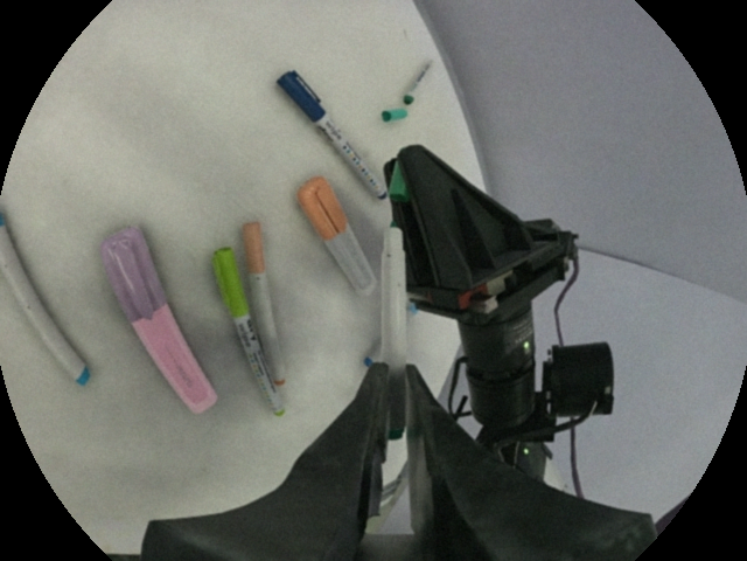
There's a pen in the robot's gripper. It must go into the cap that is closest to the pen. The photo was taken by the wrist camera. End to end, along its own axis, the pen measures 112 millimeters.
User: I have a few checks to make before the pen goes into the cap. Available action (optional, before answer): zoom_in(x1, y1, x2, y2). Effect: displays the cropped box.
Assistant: zoom_in(320, 160, 460, 300)
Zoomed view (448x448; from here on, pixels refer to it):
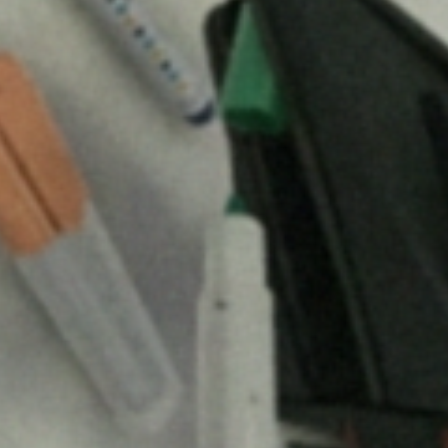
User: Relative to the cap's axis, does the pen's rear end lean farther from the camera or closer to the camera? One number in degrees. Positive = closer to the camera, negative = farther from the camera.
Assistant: 14
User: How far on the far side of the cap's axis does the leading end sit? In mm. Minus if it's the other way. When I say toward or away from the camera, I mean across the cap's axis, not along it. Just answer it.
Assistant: 1.5
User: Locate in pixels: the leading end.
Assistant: [234, 194]
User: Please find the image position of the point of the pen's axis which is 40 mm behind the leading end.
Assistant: [237, 422]
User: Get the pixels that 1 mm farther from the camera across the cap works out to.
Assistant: 2.1
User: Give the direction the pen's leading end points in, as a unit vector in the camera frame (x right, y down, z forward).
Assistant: [0.01, -0.96, 0.28]
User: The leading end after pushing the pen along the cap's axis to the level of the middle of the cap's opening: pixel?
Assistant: [251, 123]
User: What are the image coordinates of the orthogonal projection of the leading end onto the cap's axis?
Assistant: [233, 191]
